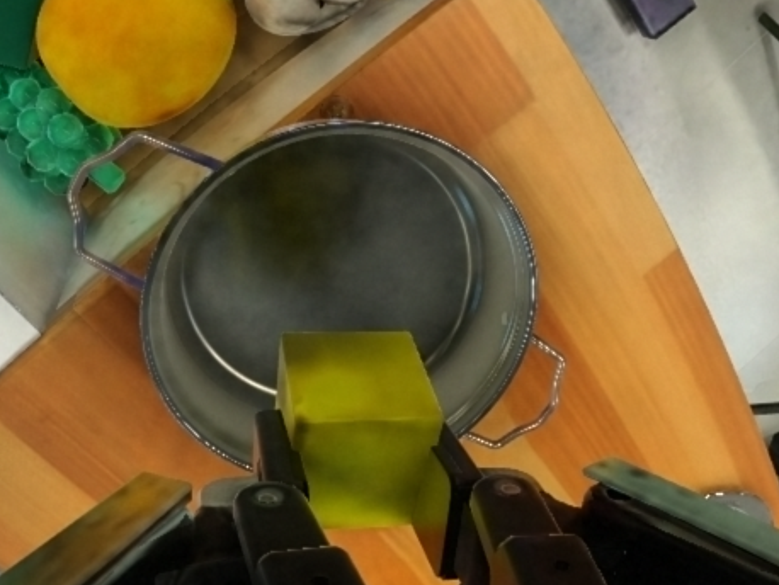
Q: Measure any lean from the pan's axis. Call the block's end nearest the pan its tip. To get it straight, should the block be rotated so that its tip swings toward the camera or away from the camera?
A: Away from the camera

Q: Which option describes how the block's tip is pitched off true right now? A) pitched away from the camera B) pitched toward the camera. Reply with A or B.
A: B

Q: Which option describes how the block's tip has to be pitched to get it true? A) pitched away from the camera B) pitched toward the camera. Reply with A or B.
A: A

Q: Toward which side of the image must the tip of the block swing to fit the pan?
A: Left

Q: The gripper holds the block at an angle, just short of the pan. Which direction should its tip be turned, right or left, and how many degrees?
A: Left, 2.5 degrees

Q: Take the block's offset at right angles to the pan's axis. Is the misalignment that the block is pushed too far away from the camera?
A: Yes

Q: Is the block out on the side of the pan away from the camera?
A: Yes

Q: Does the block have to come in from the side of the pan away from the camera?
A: Yes

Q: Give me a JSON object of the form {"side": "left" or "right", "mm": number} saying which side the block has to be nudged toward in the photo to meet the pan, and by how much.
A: {"side": "right", "mm": 7}

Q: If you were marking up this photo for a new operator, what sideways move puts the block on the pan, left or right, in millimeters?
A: Right, 7 mm

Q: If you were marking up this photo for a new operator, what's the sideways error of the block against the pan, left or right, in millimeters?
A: Left, 7 mm
